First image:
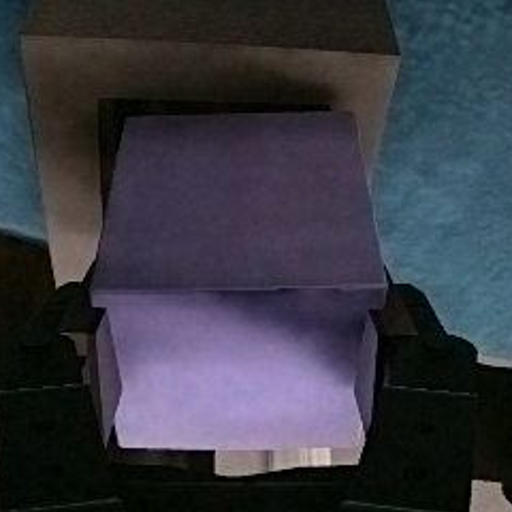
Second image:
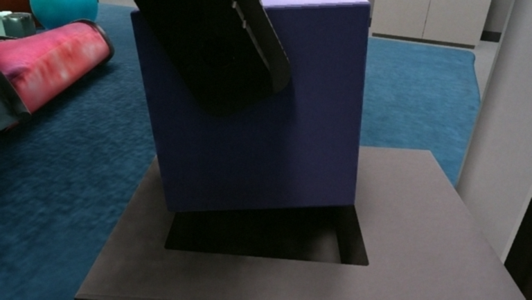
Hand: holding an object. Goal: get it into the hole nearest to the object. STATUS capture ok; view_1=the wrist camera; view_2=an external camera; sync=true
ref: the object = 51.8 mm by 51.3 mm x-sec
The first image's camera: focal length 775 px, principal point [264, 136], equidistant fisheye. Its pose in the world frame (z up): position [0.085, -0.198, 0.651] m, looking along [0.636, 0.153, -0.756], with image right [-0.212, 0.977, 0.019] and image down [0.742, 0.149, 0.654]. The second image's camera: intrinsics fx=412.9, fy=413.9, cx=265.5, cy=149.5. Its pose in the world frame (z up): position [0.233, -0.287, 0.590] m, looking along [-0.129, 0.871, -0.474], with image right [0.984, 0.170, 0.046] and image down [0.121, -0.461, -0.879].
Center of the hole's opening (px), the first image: [206, 186]
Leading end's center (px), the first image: [238, 200]
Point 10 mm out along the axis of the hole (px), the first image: [205, 216]
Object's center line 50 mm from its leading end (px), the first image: [235, 372]
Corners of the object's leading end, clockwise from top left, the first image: [120, 110], [355, 109], [339, 275], [141, 275]
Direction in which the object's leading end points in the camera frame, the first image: [-0.01, -0.59, 0.81]
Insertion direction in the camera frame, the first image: [-0.02, -0.65, 0.76]
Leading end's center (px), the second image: [257, 162]
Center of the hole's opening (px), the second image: [267, 198]
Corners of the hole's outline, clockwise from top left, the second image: [197, 151], [343, 160], [369, 265], [157, 251]
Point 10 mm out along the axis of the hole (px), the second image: [268, 170]
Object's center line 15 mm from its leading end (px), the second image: [254, 119]
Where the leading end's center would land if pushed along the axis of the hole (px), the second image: [256, 184]
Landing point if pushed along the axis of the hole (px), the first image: [238, 176]
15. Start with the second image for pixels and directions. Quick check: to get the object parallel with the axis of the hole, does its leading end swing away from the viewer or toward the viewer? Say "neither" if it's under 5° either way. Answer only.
neither
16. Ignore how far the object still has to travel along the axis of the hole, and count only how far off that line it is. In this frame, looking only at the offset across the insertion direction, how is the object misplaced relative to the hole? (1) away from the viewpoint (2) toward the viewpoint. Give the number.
1
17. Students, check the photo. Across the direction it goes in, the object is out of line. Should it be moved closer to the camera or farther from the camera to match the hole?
Closer
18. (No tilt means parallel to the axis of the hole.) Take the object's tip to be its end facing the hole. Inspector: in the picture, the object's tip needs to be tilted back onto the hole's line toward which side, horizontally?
Left
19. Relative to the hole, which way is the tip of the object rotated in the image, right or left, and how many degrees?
Right, 4.8 degrees
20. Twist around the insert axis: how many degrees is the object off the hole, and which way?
4.4°, counterclockwise
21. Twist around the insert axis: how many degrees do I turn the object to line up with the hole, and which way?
4.4°, clockwise
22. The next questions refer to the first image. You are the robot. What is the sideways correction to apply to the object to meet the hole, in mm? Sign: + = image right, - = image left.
-8 mm
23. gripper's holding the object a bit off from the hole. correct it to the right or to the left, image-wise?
to the left
